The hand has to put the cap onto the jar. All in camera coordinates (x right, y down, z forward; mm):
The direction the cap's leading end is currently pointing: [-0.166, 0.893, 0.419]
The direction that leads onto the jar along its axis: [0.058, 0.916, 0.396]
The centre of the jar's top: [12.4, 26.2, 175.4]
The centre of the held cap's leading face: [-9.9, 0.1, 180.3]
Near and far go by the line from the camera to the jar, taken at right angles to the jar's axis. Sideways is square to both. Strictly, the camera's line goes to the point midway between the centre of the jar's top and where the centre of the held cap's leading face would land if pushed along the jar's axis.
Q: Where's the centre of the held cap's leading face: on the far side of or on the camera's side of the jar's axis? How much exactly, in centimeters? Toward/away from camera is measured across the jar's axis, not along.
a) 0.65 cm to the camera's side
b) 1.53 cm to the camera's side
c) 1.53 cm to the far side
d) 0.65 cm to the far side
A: c
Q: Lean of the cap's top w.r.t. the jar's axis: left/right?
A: Right
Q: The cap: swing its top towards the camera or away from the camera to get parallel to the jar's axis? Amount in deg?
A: Away, 2°
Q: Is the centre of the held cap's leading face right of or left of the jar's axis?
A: Left
